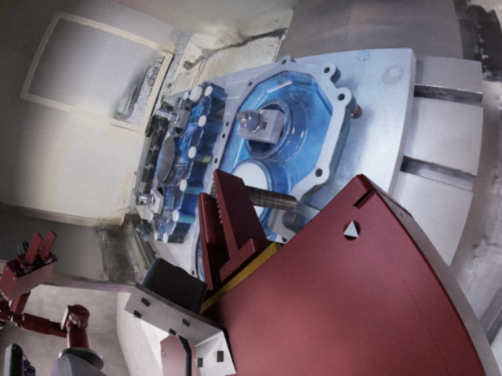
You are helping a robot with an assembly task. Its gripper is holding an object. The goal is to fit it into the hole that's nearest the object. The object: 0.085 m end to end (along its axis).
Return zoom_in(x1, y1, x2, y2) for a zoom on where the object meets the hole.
zoom_in(260, 160, 380, 280)
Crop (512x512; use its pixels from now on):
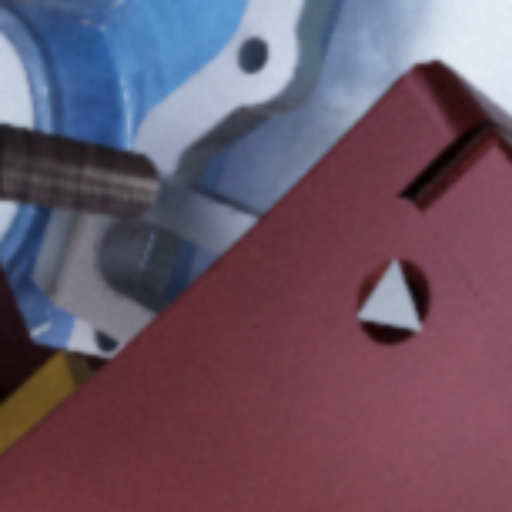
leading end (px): (132, 185)
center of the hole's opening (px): (174, 278)
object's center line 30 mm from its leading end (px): (41, 168)
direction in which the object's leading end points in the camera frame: [0.74, 0.16, 0.66]
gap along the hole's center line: 12.6 mm
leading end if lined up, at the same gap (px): (141, 276)
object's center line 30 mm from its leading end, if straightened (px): (40, 167)
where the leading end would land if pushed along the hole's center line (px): (165, 192)

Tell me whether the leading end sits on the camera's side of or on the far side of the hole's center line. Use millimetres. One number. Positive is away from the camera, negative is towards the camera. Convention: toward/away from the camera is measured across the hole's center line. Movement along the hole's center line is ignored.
6.2

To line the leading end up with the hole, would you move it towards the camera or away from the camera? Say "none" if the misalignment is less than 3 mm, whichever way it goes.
towards
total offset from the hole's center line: 20.5 mm
